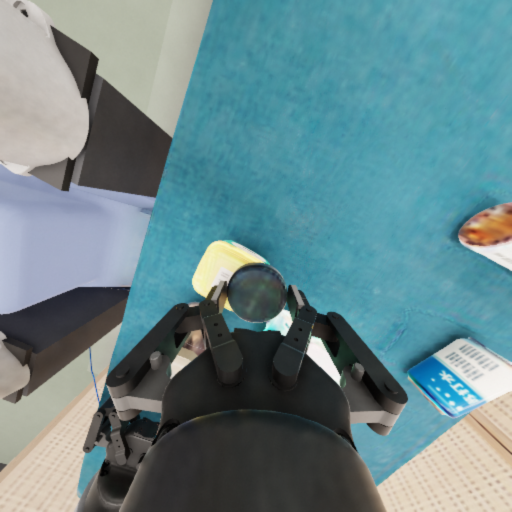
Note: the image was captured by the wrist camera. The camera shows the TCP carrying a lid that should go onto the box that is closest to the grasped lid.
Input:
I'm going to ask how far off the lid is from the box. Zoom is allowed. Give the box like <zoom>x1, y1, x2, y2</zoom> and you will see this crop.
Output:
<zoom>130, 170, 370, 410</zoom>
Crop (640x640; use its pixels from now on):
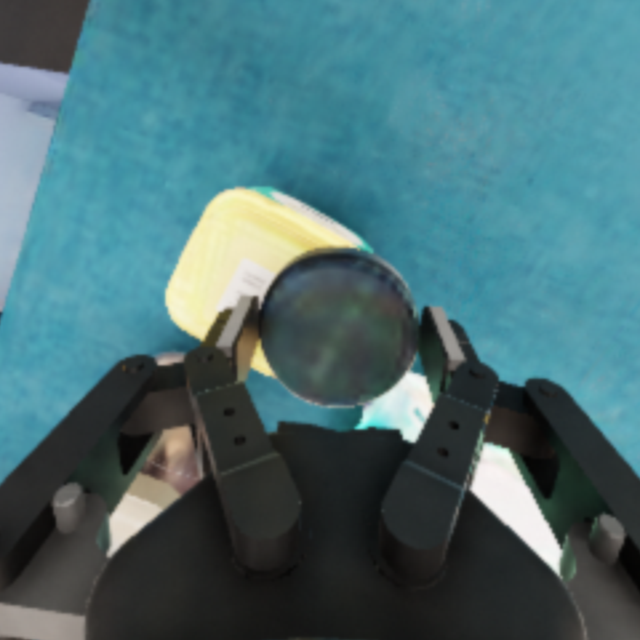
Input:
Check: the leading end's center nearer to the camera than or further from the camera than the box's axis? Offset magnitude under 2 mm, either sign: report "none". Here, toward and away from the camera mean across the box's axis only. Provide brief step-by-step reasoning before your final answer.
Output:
Leading end at (337, 321), box at (274, 303)
Gap along the axis ≈ 2.0 mm
Pushed straight on, it lands at (338, 318)
Its miss has a component of 2.0 px further from the camera
Scale that way ≈ 2.11 px/mm
Offset = 2.0 / 2.11 = 0.9 mm
Answer: none
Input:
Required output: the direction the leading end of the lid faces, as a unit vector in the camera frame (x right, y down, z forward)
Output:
[0.02, -0.24, 0.97]
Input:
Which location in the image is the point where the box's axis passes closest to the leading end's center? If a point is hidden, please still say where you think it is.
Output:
(273, 306)
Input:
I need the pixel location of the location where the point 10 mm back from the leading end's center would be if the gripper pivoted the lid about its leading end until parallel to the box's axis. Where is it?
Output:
(337, 332)
